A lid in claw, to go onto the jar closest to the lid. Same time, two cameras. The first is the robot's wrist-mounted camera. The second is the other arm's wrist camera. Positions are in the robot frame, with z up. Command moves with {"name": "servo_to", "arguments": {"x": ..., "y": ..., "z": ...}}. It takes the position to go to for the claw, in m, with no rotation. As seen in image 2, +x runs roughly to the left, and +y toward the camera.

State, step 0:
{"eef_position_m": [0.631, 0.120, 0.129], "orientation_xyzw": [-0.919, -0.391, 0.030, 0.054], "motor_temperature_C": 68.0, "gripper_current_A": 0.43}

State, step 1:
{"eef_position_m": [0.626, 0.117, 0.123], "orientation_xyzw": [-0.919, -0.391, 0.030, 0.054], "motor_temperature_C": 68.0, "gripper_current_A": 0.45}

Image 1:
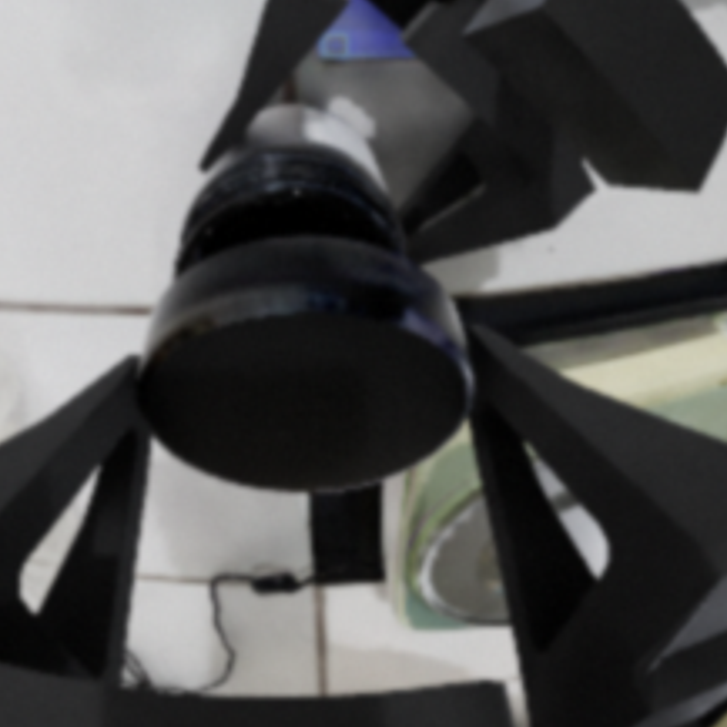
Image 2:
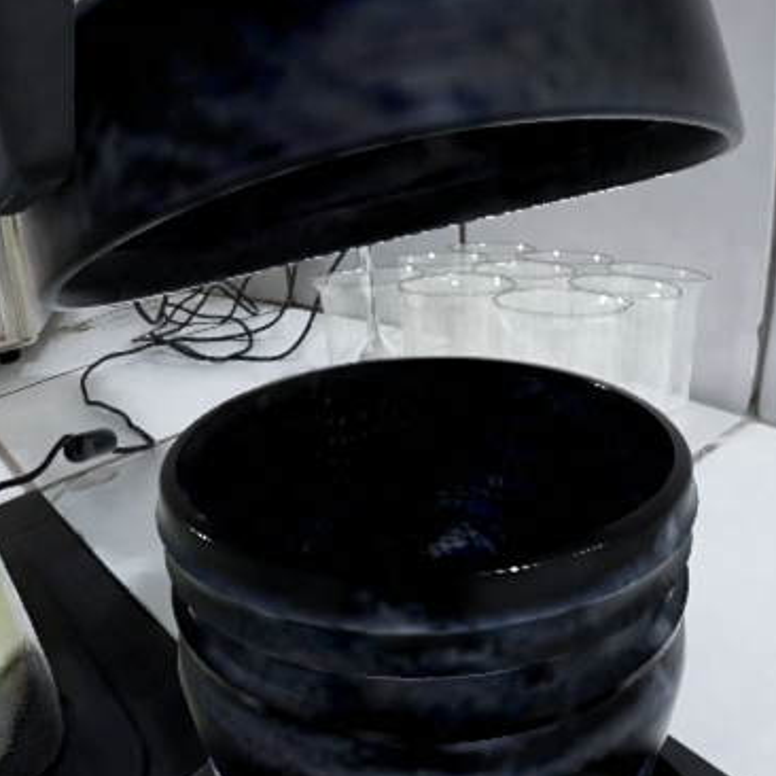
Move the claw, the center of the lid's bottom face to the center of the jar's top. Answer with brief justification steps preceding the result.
Now at [0.626, 0.117, 0.123]
Move by [-0.002, -0.003, -0.023]
x: 0.626 - 0.002 = 0.624
y: 0.117 - 0.003 = 0.114
z: 0.123 - 0.023 = 0.100
=> {"name": "servo_to", "arguments": {"x": 0.624, "y": 0.114, "z": 0.100}}

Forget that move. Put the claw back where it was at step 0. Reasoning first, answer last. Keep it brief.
Now at [0.626, 0.117, 0.123]
Move by [0.005, 0.003, 0.006]
x: 0.626 + 0.005 = 0.631
y: 0.117 + 0.003 = 0.120
z: 0.123 + 0.006 = 0.129
=> {"name": "servo_to", "arguments": {"x": 0.631, "y": 0.120, "z": 0.129}}

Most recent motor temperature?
68.0 C

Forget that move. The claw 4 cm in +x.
{"name": "servo_to", "arguments": {"x": 0.666, "y": 0.117, "z": 0.123}}
